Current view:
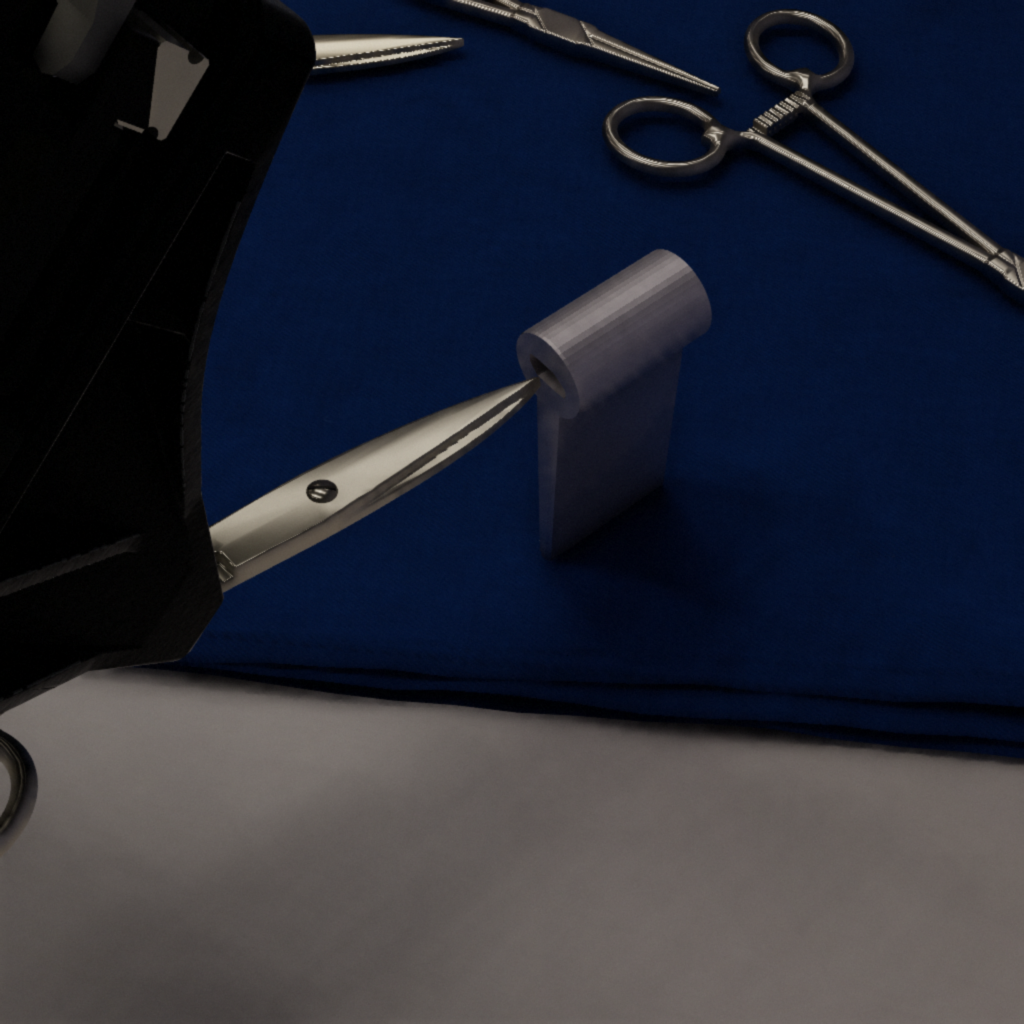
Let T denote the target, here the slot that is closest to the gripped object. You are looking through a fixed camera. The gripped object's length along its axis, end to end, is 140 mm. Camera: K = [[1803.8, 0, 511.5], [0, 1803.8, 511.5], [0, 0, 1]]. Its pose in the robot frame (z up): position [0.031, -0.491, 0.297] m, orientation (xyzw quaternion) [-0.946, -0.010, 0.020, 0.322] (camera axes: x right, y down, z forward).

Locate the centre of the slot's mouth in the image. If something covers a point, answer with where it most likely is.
(547, 376)
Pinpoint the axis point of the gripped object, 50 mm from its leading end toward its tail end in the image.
(307, 510)
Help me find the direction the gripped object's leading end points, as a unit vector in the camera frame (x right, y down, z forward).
[0.77, -0.45, 0.45]
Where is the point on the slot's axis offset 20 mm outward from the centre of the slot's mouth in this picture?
(458, 433)
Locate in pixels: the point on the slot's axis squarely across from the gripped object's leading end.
(540, 381)
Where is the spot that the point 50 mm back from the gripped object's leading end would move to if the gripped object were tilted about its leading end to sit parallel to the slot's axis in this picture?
(308, 529)
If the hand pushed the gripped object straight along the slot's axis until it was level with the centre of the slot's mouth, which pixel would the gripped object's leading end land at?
(547, 376)
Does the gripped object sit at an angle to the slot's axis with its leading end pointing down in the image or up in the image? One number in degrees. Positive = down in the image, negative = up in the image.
3
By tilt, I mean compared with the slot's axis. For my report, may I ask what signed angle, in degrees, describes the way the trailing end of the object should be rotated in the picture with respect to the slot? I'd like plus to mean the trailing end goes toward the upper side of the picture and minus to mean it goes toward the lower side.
-3°
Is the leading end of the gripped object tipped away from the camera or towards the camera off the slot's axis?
Away
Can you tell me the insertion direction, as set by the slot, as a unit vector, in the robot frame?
[0.75, 0.66, 0.00]
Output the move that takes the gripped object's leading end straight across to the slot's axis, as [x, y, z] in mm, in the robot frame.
[0.0, 0.0, 0.0]
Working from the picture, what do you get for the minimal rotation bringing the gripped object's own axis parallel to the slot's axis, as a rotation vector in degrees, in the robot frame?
[4, -5, 0]
